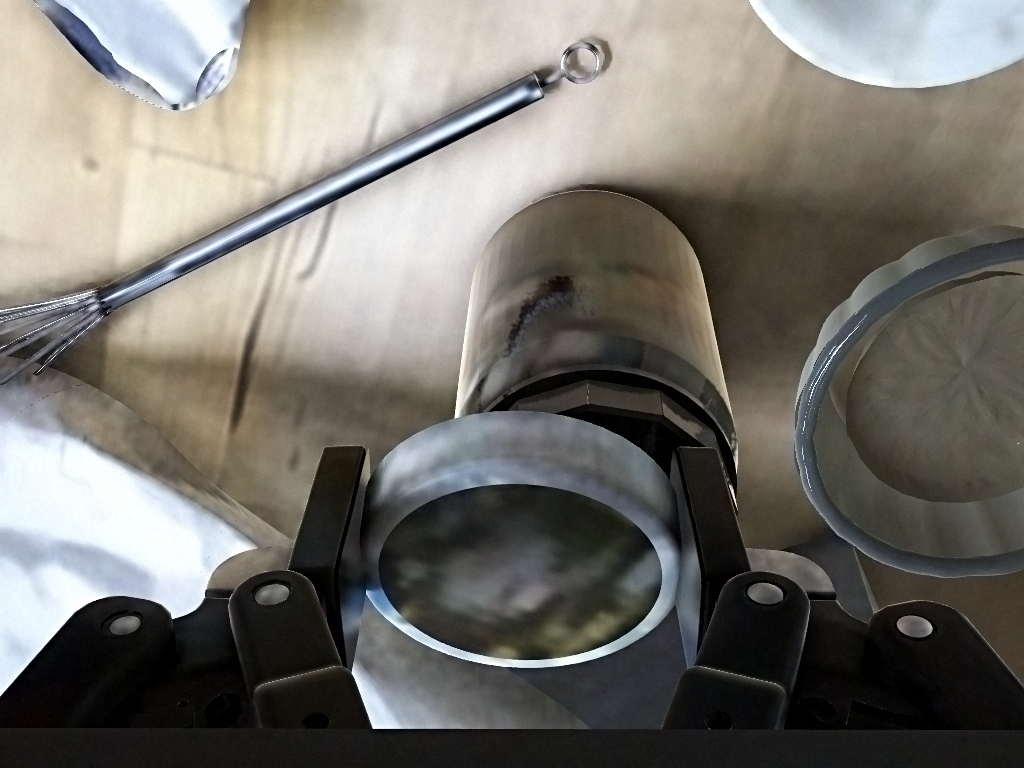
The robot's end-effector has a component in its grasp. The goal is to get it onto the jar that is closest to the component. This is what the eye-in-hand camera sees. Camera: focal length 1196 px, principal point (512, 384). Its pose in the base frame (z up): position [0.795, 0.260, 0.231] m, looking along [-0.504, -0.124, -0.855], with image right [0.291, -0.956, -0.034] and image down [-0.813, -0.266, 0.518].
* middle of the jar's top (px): (597, 521)
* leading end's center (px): (521, 522)
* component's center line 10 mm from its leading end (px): (519, 569)
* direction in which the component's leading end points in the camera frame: [0.04, -0.69, 0.72]
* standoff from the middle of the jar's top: 6.4 mm
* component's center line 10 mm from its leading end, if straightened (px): (519, 559)
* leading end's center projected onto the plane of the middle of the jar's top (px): (522, 499)
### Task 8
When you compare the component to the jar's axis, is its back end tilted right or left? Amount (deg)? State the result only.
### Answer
left, 1 degree
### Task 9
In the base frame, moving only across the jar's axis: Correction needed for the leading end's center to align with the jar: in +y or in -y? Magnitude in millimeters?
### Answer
-y, 14.1 mm
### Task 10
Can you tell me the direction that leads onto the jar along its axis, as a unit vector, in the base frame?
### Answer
[0.00, 0.00, -1.00]
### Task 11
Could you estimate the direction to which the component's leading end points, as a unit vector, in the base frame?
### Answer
[0.21, 0.06, -0.98]
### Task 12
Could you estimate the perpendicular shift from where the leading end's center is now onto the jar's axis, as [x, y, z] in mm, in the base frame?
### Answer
[-0.3, -14.1, 0.0]
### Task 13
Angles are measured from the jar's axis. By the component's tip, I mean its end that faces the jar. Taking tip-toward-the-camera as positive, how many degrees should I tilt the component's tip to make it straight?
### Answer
-12 degrees
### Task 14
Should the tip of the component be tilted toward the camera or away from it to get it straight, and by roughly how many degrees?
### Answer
Away from the camera, 12°
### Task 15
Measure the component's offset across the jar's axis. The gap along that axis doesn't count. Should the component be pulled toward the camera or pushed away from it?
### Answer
pushed
